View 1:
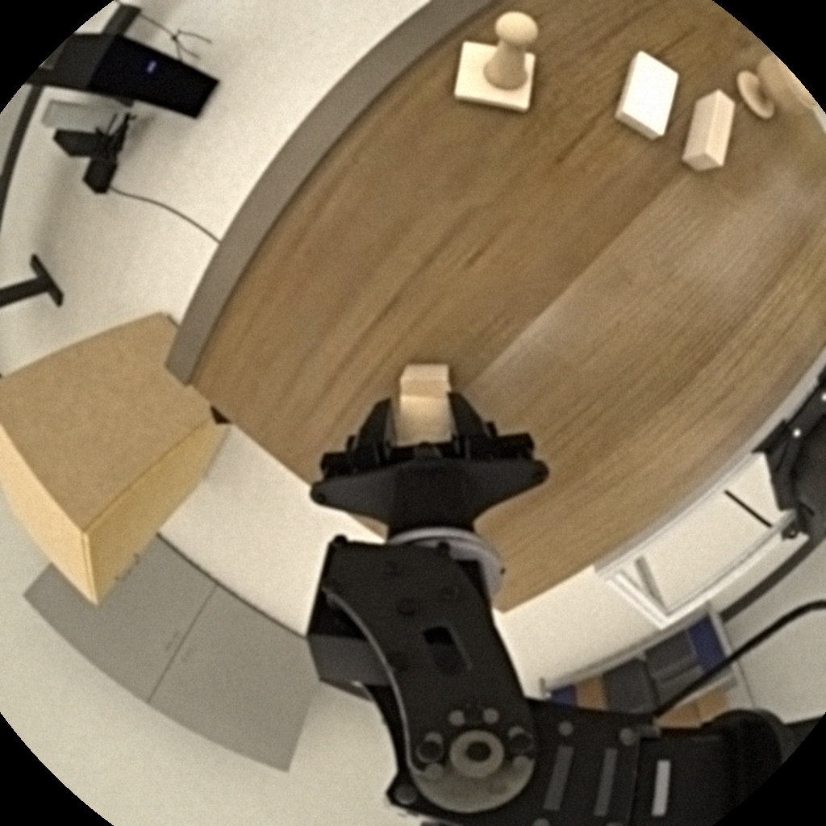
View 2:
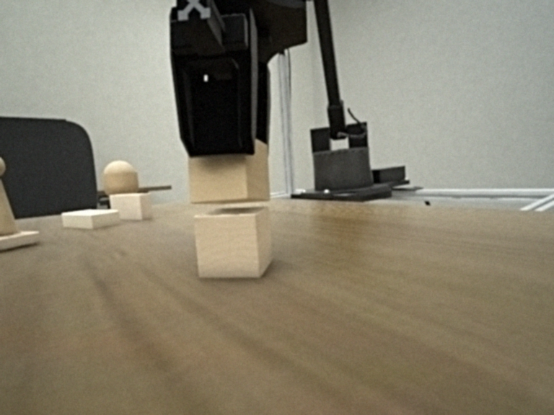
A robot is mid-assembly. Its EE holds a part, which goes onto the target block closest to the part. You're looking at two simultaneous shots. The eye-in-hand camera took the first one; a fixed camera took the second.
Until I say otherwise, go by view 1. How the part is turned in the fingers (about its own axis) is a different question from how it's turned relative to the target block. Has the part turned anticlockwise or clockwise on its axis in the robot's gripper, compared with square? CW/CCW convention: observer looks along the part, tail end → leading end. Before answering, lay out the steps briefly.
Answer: Across its leading end, its midline runs from [400, 399] to [445, 404]
Square in the fingers, that would run from [400, 404] to [445, 399]
So it's rolled about 12° clockwise
Answer: Clockwise
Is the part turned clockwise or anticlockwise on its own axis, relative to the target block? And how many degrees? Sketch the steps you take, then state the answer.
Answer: Across its leading end, its midline runs from [400, 399] to [445, 404]
Matched to the target block, that would run from [400, 402] to [445, 400]
So it's rolled about 8° clockwise
Answer: 8° clockwise
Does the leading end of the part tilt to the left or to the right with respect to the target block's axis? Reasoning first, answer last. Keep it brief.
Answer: Leading end at [423, 401]
20 mm back along its center line: [424, 415]
If it were straight, that would be at [419, 416]
The difference has a component of 4.4 px to the right
At about 1.78 px/mm, that's 4.4 / 1.78 = 2.5 mm
Its tail end leans asin(2.5 / 20) = 7° that way, so its leading end points to the left
Answer: Left
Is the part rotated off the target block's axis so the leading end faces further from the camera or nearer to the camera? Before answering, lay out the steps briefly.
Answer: Leading end at [423, 401]
20 mm back along its center line: [424, 415]
If it were straight, that would be at [419, 416]
The difference has a component of 1.5 px nearer to the camera
At about 1.59 px/mm, that's 1.5 / 1.59 = 0.9 mm
Its tail end leans asin(0.9 / 20) = 3° that way, so its leading end points further from the camera
Answer: Further
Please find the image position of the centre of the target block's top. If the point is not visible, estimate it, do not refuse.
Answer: [424, 399]
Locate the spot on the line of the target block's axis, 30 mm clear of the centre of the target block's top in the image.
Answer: [418, 421]
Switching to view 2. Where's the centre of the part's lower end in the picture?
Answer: [232, 202]
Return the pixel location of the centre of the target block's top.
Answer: [233, 210]
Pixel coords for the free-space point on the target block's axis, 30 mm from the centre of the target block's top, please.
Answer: [228, 145]
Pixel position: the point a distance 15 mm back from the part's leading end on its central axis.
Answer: [230, 170]
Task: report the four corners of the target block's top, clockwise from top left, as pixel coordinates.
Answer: [192, 216], [216, 208], [269, 206], [255, 213]
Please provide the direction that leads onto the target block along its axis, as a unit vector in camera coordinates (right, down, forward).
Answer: [0.06, 0.99, 0.11]
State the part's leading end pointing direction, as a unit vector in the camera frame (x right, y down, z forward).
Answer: [0.05, 1.00, -0.02]
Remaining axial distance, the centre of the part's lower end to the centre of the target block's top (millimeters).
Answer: 4.0 mm
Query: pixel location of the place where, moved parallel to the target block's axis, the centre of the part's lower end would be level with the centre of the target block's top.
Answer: [233, 210]
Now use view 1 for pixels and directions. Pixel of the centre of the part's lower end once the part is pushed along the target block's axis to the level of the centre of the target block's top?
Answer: [423, 399]
